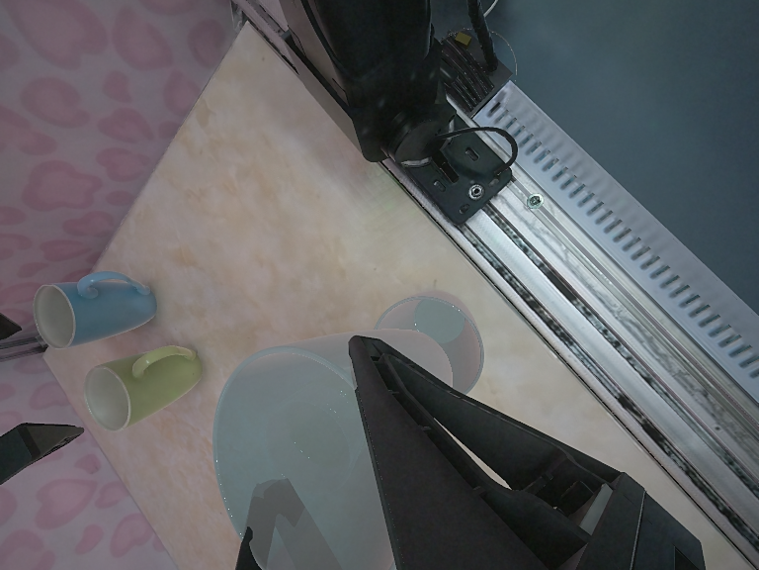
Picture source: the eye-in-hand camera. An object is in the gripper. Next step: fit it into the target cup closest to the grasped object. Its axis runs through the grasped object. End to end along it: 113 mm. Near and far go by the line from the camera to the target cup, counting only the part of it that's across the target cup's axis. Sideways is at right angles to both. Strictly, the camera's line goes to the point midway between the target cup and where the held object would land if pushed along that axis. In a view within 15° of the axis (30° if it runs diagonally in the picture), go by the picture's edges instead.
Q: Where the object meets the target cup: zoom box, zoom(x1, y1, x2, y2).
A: zoom(210, 140, 640, 570)
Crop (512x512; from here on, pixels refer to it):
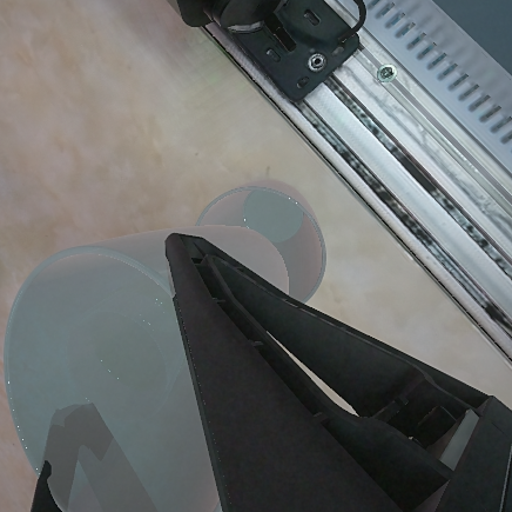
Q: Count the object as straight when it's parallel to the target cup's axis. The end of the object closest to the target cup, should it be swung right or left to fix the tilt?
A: It should be swung left.
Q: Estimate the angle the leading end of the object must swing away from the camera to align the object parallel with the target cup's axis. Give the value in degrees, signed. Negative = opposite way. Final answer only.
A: -2
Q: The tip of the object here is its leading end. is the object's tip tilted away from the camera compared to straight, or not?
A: yes
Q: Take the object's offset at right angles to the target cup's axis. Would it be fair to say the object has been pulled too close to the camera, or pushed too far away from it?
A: pushed
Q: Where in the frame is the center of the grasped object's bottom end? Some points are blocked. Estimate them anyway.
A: (238, 276)
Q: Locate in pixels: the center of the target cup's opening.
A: (254, 253)
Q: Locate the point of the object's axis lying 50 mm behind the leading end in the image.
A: (200, 308)
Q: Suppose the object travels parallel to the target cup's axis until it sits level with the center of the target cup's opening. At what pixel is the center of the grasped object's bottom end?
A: (241, 269)
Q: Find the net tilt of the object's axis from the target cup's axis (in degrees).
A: 10 degrees
